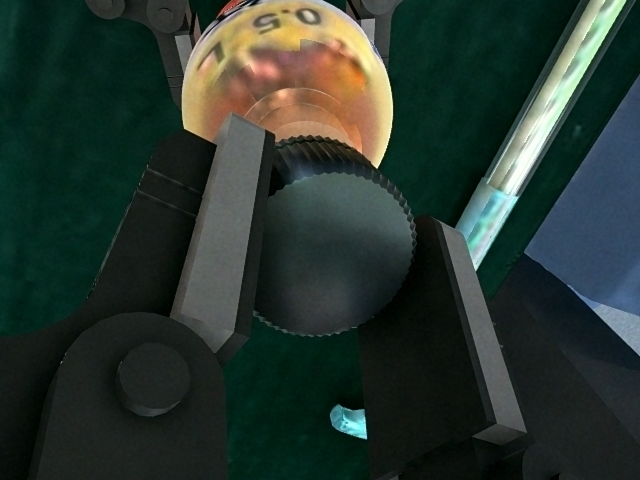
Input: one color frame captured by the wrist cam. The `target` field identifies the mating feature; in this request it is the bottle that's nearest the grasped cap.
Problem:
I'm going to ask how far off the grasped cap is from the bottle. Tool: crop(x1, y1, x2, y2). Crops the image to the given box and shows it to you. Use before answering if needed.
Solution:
crop(150, 80, 430, 360)
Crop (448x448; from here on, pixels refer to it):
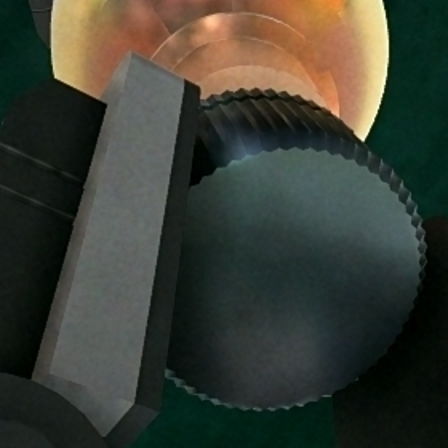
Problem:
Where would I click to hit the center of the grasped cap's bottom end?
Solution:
[249, 221]
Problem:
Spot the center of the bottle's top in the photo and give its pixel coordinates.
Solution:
[249, 159]
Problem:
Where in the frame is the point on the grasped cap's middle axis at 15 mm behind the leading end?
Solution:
[280, 278]
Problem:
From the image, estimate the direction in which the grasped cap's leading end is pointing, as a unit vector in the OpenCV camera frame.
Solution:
[-0.22, -0.40, 0.89]
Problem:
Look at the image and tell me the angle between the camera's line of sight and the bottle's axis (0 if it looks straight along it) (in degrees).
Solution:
22 degrees
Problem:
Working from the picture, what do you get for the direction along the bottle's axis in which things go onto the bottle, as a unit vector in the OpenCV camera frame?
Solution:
[-0.13, -0.47, 0.87]
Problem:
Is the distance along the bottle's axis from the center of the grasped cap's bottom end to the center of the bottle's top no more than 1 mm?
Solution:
no
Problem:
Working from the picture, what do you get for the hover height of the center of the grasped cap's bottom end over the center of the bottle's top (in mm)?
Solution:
17.8 mm
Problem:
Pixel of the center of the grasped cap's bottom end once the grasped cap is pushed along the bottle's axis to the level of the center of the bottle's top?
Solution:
[236, 162]
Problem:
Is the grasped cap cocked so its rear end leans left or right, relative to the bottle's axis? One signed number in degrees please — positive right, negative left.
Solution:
6
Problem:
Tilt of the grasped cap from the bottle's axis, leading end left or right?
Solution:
left
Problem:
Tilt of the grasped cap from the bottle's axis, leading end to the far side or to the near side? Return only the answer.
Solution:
far side
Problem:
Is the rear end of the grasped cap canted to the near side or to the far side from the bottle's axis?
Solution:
near side
